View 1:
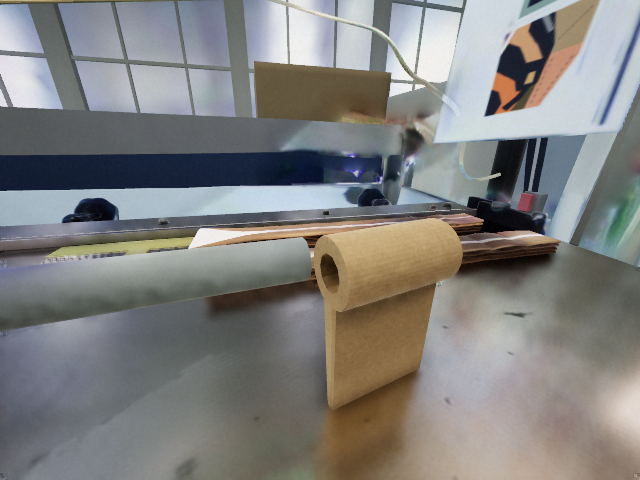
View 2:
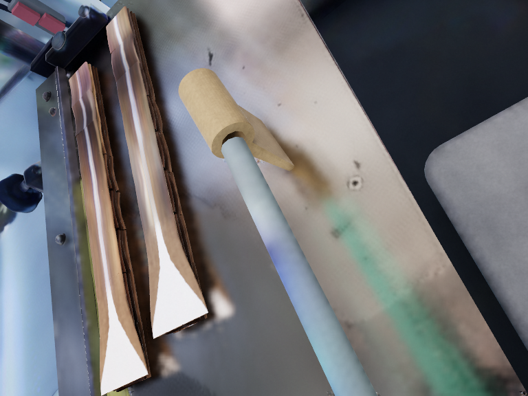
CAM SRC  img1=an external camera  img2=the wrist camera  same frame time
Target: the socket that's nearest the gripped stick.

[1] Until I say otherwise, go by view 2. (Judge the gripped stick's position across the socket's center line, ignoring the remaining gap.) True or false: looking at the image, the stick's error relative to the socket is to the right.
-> False
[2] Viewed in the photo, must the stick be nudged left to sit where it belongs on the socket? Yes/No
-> No
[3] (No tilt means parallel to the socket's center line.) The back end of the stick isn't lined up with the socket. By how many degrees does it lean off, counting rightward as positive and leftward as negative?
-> -5°
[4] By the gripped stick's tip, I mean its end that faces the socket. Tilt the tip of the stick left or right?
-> Left
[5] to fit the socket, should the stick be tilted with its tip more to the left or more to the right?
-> left
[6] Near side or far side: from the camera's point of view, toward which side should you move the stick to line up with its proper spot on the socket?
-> Far side
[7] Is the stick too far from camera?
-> No
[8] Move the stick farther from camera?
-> Yes
